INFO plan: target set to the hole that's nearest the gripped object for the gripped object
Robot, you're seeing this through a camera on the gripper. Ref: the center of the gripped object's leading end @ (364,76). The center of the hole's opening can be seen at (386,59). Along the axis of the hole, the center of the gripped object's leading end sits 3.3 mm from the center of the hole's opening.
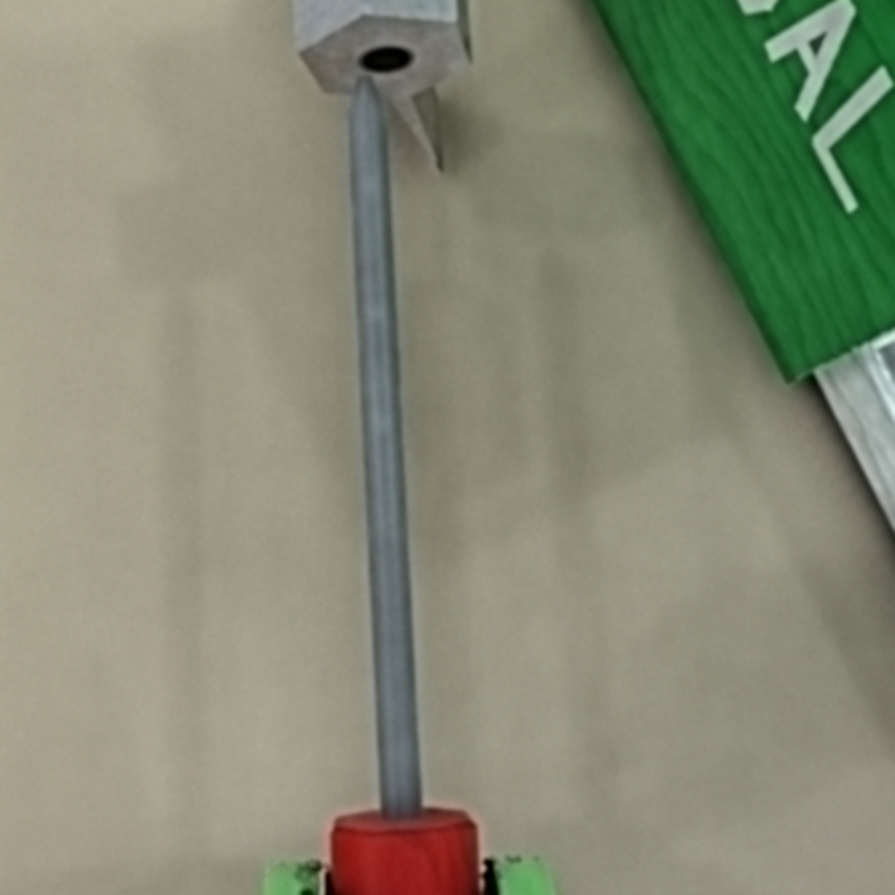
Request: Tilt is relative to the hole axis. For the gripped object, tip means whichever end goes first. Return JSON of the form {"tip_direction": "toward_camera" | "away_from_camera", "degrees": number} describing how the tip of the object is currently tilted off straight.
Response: {"tip_direction": "away_from_camera", "degrees": 1.6}
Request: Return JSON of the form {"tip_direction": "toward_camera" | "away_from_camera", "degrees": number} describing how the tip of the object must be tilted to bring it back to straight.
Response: {"tip_direction": "toward_camera", "degrees": 1.6}
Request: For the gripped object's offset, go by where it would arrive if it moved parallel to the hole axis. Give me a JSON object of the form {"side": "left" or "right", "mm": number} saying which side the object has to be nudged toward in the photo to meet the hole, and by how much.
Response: {"side": "right", "mm": 3.4}
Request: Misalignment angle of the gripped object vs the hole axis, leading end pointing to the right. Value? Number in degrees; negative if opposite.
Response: 0.7
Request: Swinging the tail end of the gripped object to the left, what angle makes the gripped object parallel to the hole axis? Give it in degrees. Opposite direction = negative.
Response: -0.7
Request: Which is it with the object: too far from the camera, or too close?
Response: Too close to the camera, 2.0 mm.
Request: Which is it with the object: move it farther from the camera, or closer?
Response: Move it farther from the camera, 2.0 mm.
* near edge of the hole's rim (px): (385,47)
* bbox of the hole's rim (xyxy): [362, 47, 410, 71]
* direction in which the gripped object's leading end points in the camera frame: [-0.05, -1.00, 0.08]
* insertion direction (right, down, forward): [-0.06, -1.00, 0.05]
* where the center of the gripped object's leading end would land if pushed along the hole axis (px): (363,55)
